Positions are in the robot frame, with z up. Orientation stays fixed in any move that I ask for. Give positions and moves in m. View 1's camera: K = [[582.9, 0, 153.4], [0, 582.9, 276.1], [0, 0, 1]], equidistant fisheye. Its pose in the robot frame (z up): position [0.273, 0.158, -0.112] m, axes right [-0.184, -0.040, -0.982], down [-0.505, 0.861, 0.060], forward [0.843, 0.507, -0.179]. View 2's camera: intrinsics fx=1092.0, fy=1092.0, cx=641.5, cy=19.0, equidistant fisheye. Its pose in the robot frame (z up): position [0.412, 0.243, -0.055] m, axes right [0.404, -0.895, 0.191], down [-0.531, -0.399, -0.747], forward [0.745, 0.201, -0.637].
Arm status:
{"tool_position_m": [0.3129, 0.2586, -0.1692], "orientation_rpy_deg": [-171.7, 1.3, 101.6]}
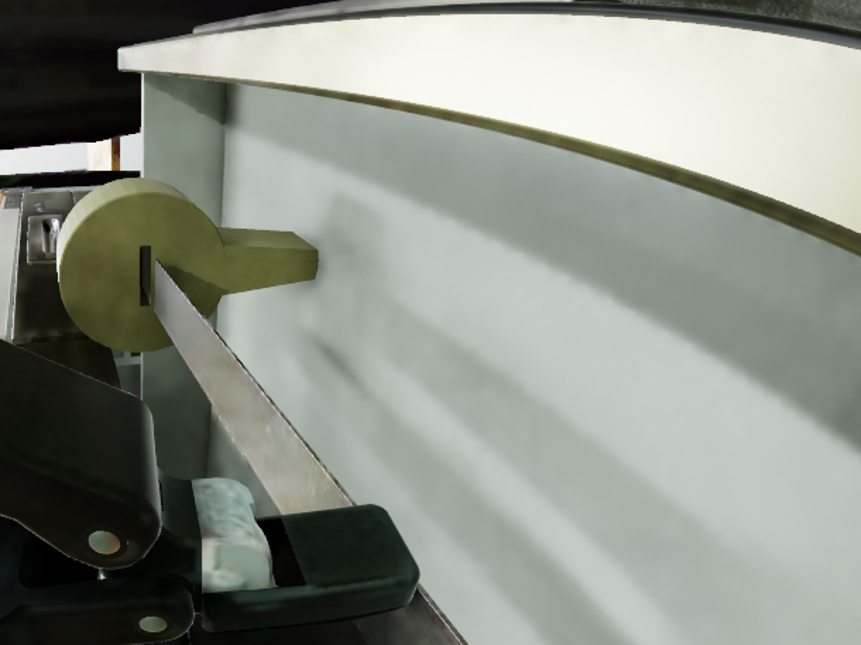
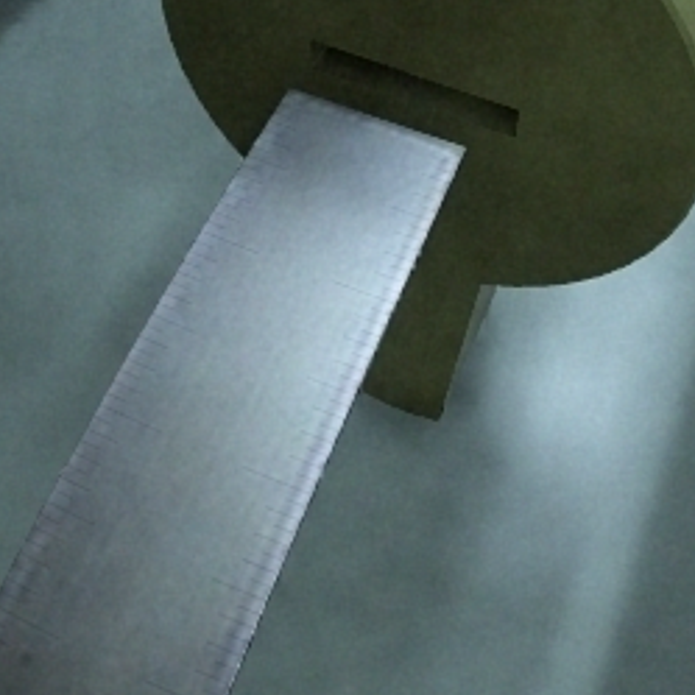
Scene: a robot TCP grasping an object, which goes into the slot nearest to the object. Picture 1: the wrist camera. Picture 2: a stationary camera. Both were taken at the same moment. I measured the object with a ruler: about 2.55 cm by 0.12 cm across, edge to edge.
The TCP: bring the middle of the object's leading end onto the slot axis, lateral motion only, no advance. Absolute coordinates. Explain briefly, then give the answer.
Now at [0.3129, 0.2586, -0.1692]
Move by [0.0006, -0.0033, 0.0042]
x: 0.3129 + 0.0006 = 0.3135
y: 0.2586 - 0.0033 = 0.2553
z: -0.1692 + 0.0042 = -0.1650
Answer: [0.3135, 0.2553, -0.1650]
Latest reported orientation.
[-171.7, 1.3, 101.6]
